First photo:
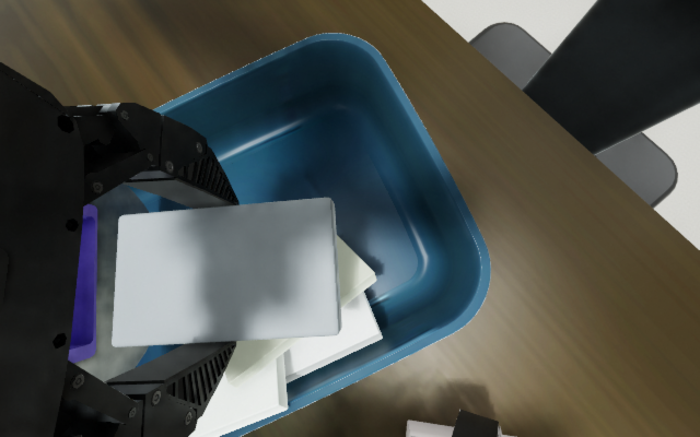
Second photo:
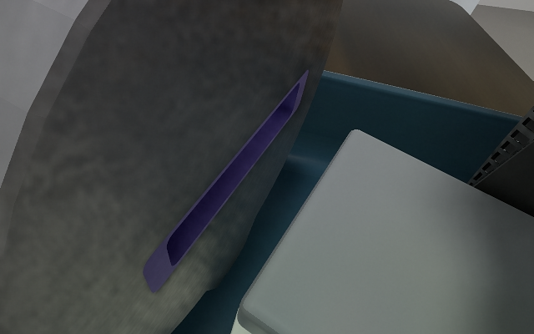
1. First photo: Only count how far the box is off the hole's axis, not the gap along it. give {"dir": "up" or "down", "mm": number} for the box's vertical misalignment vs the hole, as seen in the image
{"dir": "down", "mm": 3.4}
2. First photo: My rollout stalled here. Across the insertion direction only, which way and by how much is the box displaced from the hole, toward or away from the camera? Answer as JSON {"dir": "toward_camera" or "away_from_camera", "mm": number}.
{"dir": "away_from_camera", "mm": 5.0}
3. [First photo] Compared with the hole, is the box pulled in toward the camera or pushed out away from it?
Pushed out
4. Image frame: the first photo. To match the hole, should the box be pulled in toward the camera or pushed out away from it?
Pulled in
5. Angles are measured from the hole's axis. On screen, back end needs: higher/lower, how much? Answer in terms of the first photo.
Higher, 3.1°
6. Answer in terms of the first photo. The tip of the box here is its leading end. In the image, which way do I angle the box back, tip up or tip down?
Tip down
